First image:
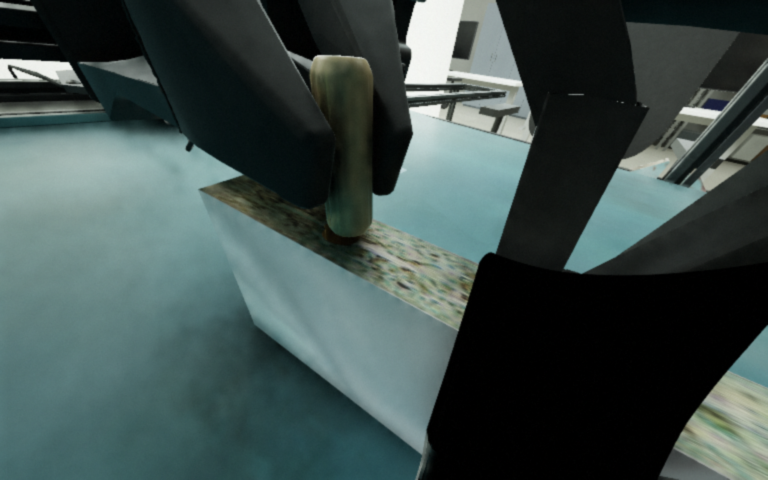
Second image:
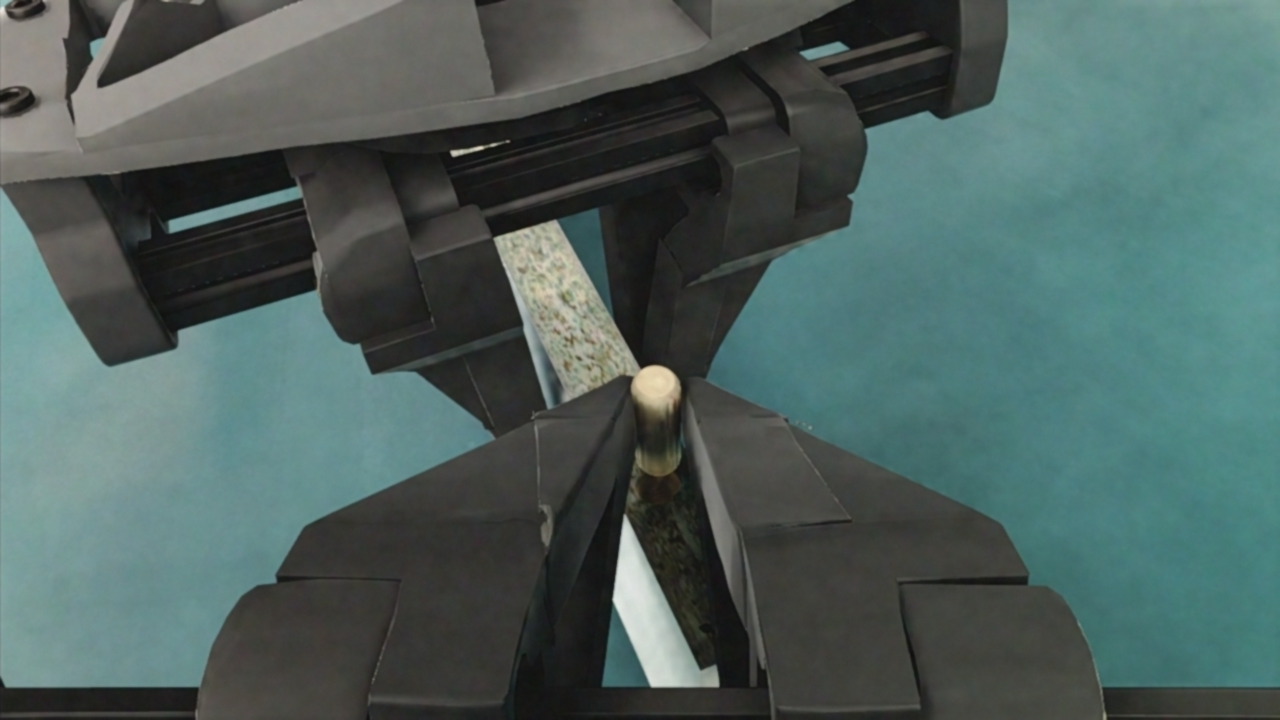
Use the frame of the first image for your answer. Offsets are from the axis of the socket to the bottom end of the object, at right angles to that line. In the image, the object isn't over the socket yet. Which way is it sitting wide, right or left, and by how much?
Right, 1.5 mm

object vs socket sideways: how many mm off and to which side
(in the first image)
1.5 mm, right

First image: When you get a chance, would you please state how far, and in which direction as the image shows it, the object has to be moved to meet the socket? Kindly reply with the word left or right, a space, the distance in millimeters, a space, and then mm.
left 1.5 mm

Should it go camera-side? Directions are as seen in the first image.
No.

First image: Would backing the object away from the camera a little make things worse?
No

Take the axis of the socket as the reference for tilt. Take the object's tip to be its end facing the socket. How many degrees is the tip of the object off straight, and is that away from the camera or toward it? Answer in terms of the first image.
5°, toward the camera

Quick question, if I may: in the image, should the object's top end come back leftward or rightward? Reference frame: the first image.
It should come back 3° rightward.
